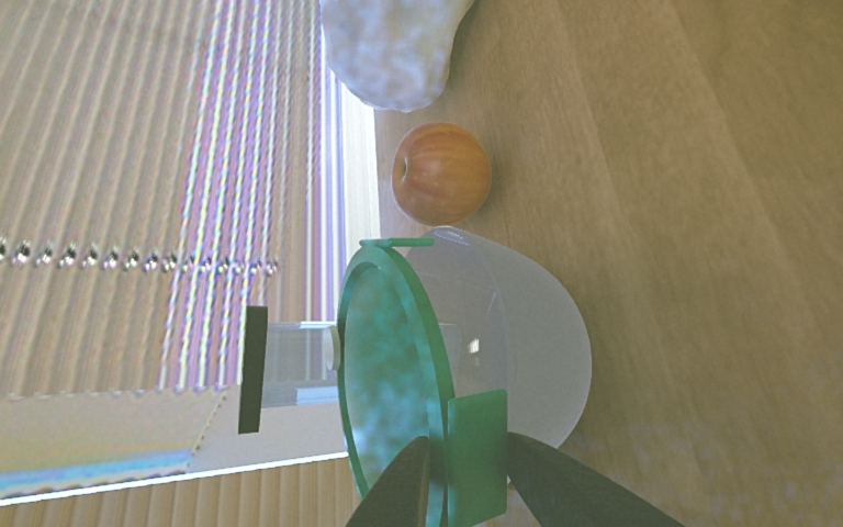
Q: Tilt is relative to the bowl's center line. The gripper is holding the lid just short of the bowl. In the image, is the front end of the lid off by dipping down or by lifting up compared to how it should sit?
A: up

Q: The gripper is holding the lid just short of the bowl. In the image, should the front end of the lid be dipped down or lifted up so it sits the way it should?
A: down

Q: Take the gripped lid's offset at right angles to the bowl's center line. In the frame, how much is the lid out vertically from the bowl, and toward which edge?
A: 13.9 mm, toward the bottom edge
